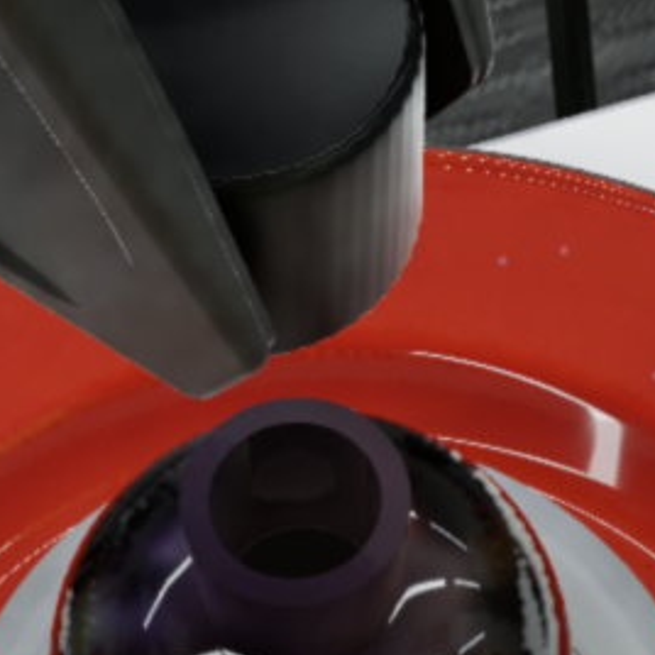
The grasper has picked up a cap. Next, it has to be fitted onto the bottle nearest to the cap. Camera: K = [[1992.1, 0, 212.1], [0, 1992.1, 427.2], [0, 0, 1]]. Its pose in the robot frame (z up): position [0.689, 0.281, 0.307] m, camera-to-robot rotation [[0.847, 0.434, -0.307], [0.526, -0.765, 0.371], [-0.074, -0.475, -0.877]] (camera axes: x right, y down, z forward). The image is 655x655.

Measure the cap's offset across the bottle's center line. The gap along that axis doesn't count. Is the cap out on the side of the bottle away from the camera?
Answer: Yes
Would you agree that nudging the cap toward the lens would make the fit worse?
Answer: No
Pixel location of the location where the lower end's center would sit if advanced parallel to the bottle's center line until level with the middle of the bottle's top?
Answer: (272, 482)
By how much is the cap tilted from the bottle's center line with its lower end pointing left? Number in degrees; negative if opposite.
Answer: 1
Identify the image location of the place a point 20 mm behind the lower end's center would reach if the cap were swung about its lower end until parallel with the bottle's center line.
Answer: (225, 38)
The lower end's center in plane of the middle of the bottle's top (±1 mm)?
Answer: no
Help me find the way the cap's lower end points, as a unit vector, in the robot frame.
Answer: [-0.01, -0.01, -1.00]
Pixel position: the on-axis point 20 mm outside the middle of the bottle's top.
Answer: (285, 395)
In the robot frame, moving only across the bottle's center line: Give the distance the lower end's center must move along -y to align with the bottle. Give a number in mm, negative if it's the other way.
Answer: 0
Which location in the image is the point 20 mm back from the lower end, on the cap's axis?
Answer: (229, 36)
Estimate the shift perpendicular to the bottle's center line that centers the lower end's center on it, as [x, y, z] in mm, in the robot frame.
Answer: [2.7, -0.5, 0.0]
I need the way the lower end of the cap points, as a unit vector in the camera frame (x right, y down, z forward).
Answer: [0.06, 0.48, 0.87]
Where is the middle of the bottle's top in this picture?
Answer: (294, 498)
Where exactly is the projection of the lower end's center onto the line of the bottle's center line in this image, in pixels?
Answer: (271, 228)
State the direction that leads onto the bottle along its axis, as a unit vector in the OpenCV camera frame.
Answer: [0.07, 0.48, 0.88]
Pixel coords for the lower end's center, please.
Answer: (243, 209)
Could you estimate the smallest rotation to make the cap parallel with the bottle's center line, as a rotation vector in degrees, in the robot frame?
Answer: [1, 0, 0]
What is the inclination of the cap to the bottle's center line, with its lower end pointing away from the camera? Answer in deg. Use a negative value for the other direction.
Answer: 0
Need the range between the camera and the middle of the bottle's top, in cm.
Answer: 19.0 cm
